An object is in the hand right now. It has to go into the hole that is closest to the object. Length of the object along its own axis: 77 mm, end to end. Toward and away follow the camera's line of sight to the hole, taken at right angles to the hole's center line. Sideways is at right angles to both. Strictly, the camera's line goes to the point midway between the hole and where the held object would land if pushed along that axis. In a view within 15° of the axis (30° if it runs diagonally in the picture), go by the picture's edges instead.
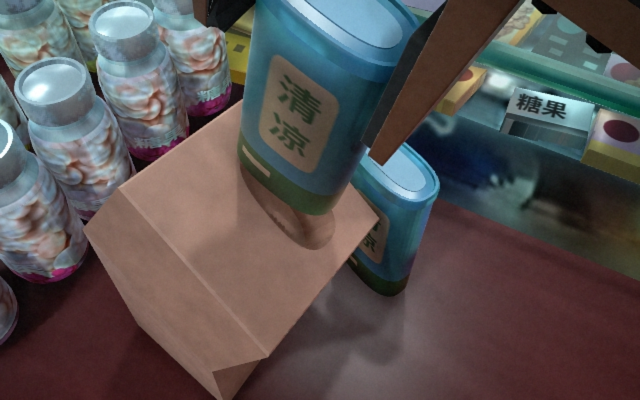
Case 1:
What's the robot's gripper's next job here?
Tilt the object's tail end 16° toward the bottom of the picture and 17° away from the viewer, pivoting on its leading end. Shift the object 7.1 mm toward the bottom of the picture. Then guide it straight in.

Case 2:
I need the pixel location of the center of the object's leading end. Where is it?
(289, 169)

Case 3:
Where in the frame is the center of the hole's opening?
(289, 195)

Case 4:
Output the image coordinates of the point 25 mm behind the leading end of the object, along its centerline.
(301, 129)

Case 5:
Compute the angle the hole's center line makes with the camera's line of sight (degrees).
39

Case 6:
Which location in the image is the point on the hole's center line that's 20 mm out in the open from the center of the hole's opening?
(322, 173)

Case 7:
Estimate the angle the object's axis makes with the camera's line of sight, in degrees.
29

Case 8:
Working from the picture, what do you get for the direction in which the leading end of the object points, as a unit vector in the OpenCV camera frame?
[-0.19, 0.42, 0.89]

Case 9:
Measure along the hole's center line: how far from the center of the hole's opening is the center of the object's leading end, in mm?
7.5 mm

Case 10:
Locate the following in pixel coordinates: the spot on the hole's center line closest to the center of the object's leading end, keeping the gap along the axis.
(301, 187)

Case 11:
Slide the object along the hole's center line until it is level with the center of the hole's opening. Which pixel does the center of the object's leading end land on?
(277, 177)

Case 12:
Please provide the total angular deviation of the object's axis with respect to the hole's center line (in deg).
23
